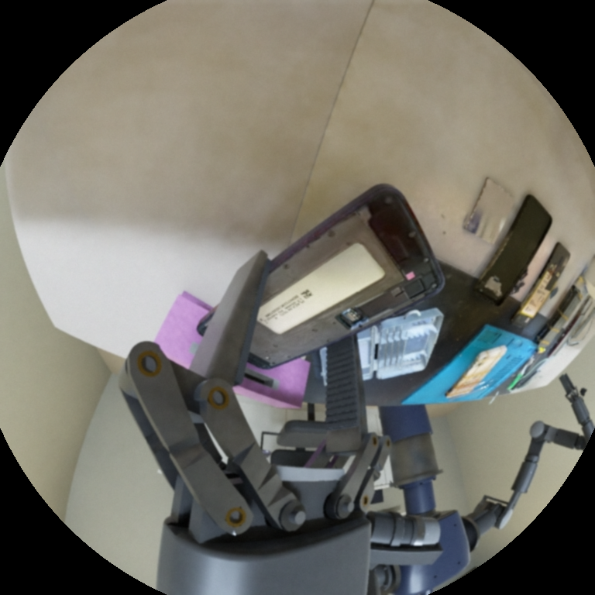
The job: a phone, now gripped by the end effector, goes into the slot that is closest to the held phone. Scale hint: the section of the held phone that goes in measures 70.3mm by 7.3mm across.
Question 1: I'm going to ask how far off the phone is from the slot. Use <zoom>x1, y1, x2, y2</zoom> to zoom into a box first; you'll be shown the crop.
<zoom>140, 130, 500, 490</zoom>
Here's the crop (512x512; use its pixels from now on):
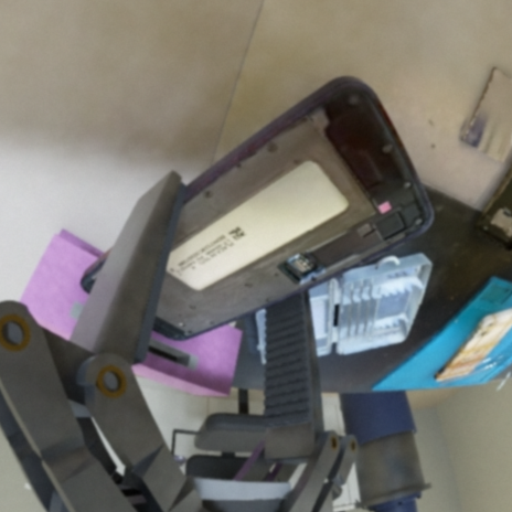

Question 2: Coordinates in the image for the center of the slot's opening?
(138, 339)

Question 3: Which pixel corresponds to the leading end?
(130, 313)

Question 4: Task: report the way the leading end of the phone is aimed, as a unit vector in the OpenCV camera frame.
[-0.74, 0.45, 0.51]

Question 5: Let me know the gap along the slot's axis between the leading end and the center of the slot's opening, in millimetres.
7.7 mm

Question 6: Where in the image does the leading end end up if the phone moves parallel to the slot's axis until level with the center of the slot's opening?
(125, 315)

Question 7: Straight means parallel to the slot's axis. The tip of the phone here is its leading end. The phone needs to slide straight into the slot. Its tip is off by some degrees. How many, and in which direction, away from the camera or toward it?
14 degrees, toward the camera.

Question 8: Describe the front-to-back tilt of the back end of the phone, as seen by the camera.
Leaning away from the camera

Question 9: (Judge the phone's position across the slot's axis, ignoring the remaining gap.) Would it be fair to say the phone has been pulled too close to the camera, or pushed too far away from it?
pulled

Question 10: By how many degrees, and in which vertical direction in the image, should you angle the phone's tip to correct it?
3° up

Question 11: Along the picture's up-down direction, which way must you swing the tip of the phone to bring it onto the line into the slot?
Upward

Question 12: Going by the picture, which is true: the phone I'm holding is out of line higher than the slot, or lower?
higher

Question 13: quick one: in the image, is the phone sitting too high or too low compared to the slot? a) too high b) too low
a
